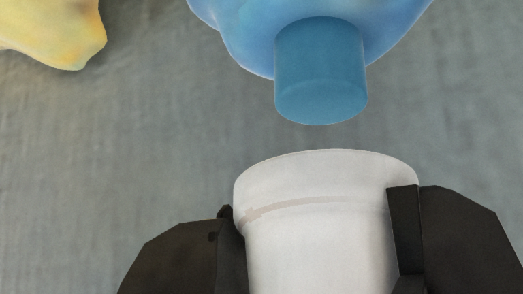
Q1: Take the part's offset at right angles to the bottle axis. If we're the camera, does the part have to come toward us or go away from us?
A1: away from us
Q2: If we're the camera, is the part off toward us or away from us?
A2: toward us
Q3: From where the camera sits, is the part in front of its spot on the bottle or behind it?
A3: in front
